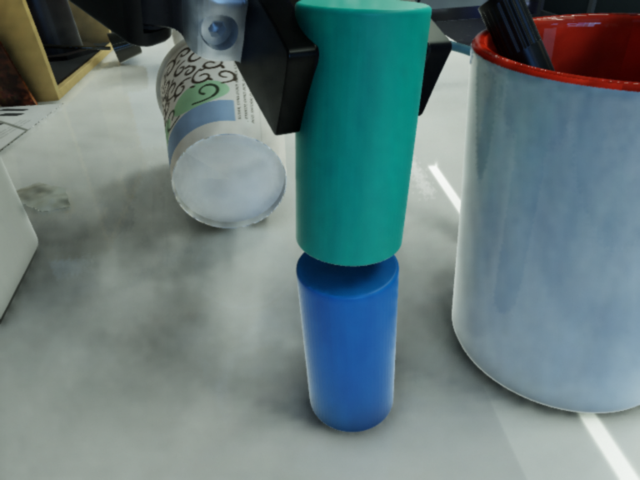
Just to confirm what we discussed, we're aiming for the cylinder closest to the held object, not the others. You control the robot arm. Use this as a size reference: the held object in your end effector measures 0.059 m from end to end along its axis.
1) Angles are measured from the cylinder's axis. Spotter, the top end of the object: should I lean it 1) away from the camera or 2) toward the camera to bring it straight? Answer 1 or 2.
2
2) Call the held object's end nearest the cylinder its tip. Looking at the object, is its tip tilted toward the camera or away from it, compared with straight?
toward
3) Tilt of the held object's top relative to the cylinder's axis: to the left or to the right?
right
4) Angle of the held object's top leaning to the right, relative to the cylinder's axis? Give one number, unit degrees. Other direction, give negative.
4
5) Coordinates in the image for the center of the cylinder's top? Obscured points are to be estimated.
[347, 263]
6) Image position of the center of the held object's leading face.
[348, 238]
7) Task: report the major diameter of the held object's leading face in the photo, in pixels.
106 px
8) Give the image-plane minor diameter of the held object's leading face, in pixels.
53 px
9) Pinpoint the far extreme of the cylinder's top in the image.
[346, 235]
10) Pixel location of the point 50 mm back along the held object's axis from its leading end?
[360, 46]
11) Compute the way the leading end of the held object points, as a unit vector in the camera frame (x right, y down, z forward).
[-0.02, 0.86, 0.51]
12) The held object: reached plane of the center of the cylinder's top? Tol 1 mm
no
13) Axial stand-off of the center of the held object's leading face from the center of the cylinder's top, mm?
8.3 mm
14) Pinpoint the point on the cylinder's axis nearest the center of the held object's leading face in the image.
[346, 239]
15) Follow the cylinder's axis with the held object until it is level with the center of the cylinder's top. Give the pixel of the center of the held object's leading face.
[349, 262]
